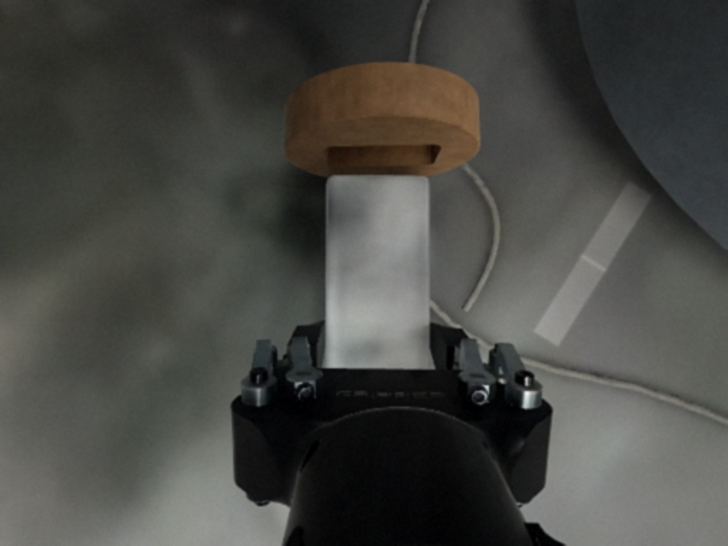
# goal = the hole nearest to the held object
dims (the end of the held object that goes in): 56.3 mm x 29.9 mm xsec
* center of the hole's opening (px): (381, 156)
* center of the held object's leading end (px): (377, 180)
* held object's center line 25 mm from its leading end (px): (377, 224)
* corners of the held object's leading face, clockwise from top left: (328, 173), (428, 174), (421, 186), (332, 185)
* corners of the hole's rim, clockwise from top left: (322, 146), (443, 143), (433, 165), (328, 167)
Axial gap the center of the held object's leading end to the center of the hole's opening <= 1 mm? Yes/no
no
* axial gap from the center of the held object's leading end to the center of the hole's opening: 7 mm
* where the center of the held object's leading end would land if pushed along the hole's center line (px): (377, 167)
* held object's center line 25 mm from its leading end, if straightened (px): (378, 224)
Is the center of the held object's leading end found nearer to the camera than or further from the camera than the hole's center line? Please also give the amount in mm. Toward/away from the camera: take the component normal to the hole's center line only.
further, 18 mm
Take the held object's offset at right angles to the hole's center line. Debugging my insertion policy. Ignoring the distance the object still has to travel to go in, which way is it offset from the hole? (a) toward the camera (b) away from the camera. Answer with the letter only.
b
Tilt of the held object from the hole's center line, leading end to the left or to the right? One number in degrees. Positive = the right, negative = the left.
1
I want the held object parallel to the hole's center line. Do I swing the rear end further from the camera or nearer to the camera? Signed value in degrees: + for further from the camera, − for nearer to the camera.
-1
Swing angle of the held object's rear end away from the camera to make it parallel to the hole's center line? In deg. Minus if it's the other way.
-1
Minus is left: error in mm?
-2 mm
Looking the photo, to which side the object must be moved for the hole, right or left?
Right
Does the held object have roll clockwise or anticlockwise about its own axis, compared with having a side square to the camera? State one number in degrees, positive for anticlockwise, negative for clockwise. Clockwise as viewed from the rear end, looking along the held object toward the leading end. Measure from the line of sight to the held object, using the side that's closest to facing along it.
-2
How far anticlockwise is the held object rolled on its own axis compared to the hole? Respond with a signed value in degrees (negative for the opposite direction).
-1
